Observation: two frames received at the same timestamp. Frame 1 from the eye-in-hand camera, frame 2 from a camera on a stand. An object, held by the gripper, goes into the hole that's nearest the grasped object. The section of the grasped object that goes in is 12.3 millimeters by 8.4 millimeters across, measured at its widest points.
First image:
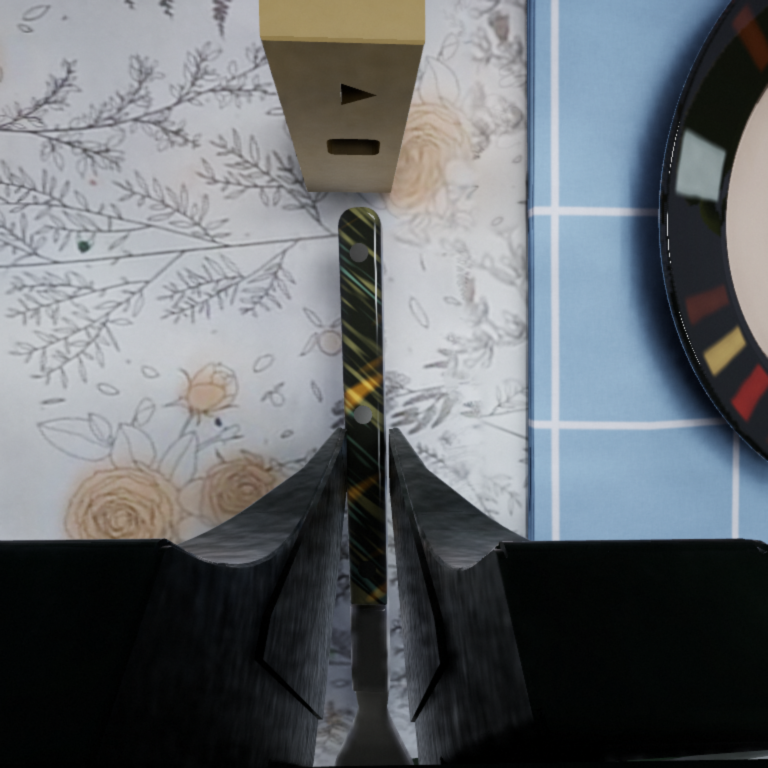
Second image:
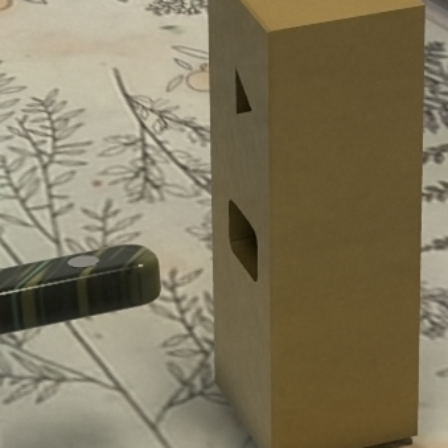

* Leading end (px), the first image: (360, 209)
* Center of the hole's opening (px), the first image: (353, 147)
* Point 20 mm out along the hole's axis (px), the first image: (354, 219)
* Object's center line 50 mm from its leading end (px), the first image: (364, 382)
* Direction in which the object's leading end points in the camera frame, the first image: [-0.02, -1.00, -0.07]
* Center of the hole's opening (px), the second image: (243, 240)
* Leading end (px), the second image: (156, 270)
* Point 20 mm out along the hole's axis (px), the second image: (135, 260)
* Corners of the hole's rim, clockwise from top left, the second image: (228, 194), (257, 233), (258, 286), (229, 247)
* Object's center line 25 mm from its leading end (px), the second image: (19, 297)
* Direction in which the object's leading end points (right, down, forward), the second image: [0.91, -0.19, 0.38]
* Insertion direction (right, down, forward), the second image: [0.91, -0.18, 0.37]
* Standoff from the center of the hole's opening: 16.8 mm
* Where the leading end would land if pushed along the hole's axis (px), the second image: (246, 252)
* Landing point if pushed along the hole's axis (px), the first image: (359, 149)

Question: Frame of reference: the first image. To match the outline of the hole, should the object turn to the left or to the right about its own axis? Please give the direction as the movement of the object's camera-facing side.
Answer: Right

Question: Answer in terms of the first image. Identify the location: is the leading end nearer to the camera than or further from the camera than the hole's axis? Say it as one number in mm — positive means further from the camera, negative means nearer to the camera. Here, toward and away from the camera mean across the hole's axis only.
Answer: 1.6

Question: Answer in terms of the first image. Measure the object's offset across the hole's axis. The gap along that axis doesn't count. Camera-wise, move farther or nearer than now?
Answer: Nearer

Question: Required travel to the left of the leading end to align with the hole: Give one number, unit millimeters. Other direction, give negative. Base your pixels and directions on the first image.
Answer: 1.7

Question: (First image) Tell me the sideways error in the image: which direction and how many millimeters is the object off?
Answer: Right, 1.7 mm

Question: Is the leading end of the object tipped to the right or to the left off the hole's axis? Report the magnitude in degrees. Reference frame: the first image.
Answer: Left, 1°

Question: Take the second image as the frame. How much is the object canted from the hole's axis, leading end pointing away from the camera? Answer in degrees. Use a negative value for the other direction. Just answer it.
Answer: 1

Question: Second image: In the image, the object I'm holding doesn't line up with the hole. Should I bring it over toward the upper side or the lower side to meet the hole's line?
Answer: upper
